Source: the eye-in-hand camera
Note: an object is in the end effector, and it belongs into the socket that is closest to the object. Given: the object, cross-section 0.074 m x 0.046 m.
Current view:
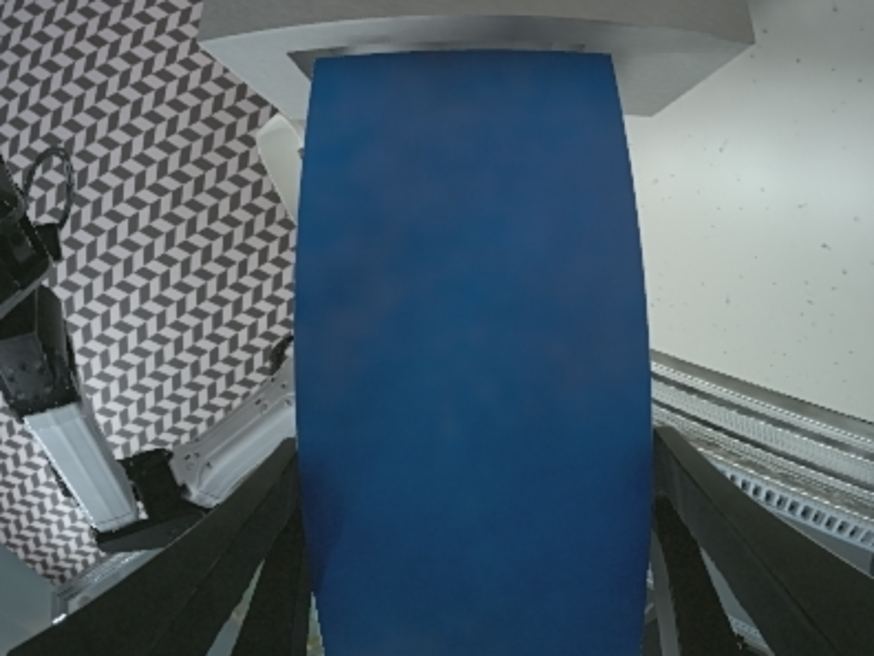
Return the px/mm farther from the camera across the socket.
1.3
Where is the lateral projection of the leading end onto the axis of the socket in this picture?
(437, 97)
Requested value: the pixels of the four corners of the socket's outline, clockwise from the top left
(285, 52), (586, 44), (550, 103), (333, 107)
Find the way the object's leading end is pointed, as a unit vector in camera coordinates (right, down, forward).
[-0.03, -0.98, 0.21]
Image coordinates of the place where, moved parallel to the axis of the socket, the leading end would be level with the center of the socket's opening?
(462, 75)
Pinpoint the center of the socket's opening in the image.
(437, 76)
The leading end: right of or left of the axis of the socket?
Right
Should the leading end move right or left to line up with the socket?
Left
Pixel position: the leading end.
(463, 96)
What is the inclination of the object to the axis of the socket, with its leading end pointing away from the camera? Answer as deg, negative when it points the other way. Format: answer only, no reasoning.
11
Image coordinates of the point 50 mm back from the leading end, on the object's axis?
(468, 271)
